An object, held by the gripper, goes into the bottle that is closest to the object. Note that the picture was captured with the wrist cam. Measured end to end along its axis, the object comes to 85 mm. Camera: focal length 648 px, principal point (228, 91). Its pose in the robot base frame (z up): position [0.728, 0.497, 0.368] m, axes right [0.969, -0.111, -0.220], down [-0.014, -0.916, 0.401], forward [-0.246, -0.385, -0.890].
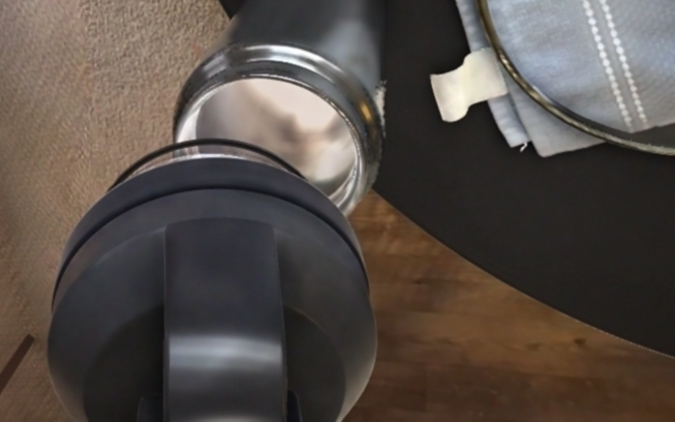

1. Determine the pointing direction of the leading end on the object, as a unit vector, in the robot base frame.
[-0.27, 0.00, -0.96]

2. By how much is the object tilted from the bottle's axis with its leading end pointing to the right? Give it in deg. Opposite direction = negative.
-14

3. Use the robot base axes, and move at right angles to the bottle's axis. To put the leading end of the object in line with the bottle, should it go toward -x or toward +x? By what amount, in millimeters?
+x, 6 mm

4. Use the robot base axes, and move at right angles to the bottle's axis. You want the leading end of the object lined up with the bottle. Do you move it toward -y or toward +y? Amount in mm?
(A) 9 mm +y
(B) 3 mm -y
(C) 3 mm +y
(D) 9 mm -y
D

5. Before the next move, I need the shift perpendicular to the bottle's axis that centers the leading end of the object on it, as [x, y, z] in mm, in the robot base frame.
[5.6, -9.0, 0.0]

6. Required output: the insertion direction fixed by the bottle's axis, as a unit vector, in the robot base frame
[0.00, 0.00, -1.00]

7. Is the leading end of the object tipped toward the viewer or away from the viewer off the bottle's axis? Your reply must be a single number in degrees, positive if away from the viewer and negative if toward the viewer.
6

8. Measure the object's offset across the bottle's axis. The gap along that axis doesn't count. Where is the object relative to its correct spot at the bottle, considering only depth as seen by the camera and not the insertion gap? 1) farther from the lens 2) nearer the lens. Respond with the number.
2

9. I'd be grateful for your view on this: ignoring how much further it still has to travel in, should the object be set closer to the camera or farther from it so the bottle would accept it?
farther
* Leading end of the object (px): (210, 239)
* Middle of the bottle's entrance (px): (266, 164)
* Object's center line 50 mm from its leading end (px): (215, 375)
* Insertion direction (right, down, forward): [0.22, -0.40, 0.89]
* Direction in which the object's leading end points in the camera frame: [-0.05, -0.38, 0.92]
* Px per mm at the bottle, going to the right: 2.7
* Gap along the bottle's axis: 59 mm
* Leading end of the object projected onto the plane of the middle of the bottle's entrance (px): (249, 143)
